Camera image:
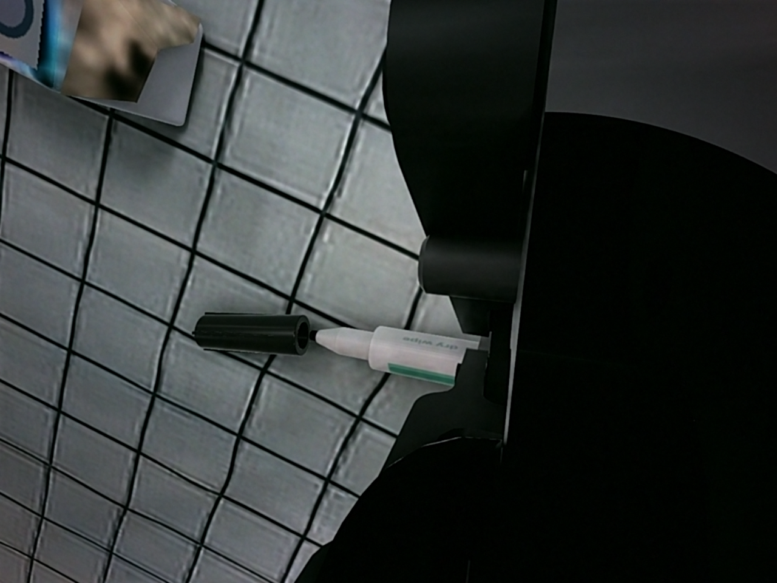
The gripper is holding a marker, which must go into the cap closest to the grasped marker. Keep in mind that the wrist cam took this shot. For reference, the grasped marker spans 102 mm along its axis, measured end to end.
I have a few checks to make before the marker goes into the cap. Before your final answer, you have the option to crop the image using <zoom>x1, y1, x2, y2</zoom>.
<zoom>280, 280, 410, 410</zoom>
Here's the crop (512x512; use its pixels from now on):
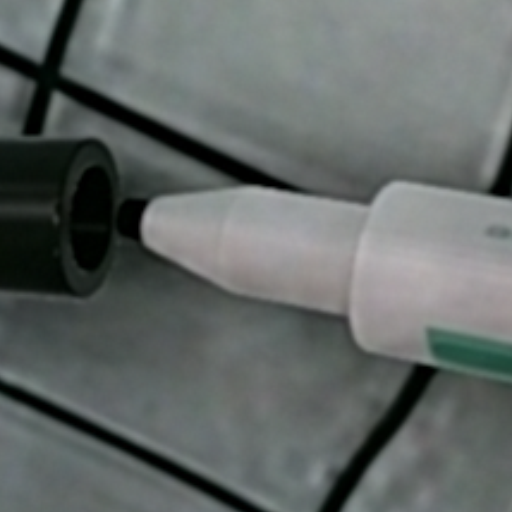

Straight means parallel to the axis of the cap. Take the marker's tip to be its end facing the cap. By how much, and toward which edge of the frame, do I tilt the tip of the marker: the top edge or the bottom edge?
7° toward the bottom edge

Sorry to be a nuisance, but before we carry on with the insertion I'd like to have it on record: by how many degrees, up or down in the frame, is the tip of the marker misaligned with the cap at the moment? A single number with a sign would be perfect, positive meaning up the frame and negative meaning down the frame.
+7°

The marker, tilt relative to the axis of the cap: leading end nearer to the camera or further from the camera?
Further

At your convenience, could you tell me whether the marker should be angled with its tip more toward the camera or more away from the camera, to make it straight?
Toward

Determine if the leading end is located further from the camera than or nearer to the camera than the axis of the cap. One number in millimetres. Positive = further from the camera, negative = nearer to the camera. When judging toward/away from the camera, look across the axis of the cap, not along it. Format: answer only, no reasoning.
0

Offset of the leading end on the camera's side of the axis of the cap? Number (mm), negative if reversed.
0
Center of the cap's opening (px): (92, 218)
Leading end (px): (126, 217)
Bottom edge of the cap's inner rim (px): (88, 271)
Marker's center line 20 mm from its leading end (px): (311, 251)
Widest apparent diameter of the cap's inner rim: 105 px
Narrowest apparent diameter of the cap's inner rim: 41 px
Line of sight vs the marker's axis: 59 degrees
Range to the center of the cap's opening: 14.5 cm
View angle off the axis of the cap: 67 degrees
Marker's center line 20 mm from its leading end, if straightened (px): (327, 225)
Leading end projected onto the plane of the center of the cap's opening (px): (91, 215)
